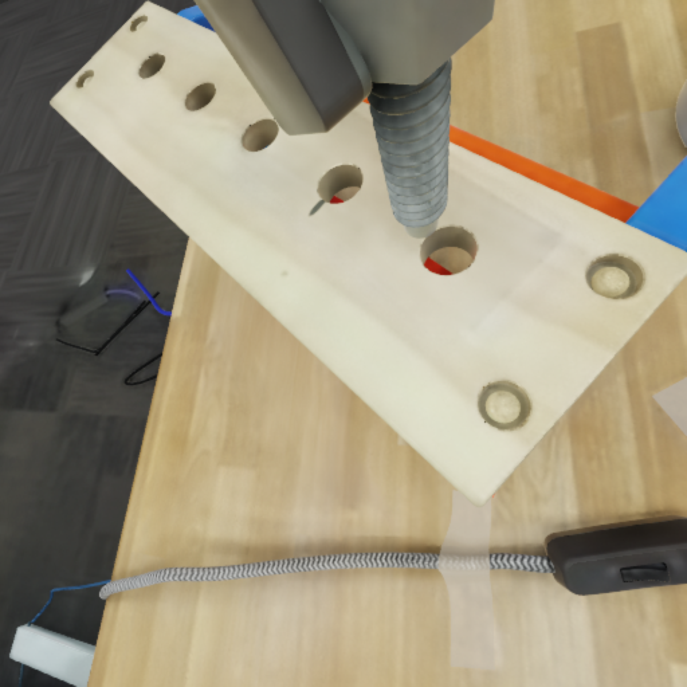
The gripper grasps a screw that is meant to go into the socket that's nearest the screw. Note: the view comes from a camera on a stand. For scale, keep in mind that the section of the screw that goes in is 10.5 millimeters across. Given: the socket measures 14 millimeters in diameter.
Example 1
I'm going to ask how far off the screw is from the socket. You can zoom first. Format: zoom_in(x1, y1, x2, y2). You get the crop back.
zoom_in(270, 120, 620, 470)
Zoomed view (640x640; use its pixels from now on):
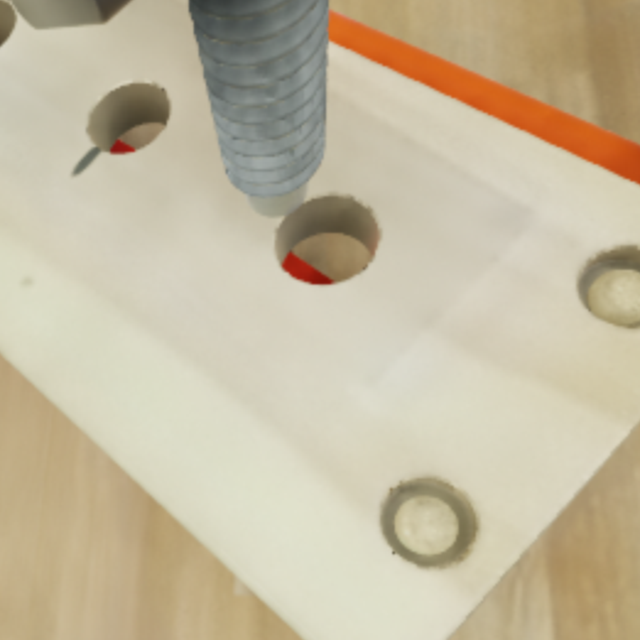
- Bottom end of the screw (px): (276, 192)
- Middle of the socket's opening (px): (325, 238)
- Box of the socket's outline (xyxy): [274, 195, 379, 283]
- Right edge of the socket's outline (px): (379, 230)
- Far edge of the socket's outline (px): (322, 194)
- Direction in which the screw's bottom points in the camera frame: [0.26, 0.23, 0.94]
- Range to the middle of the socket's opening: 9.6 cm
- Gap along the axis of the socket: 13.9 mm
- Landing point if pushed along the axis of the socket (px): (284, 250)
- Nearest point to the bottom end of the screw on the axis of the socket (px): (324, 176)

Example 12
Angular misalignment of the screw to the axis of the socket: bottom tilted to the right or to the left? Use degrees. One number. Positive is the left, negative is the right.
1.4

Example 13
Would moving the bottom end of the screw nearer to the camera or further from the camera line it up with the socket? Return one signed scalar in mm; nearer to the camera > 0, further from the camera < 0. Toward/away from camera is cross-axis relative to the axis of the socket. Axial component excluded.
-1.1

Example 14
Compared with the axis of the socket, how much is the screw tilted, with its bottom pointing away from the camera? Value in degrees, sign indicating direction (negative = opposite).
3.2

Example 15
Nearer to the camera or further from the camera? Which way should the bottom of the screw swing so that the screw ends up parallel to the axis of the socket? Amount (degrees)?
Nearer, 3.2 deg
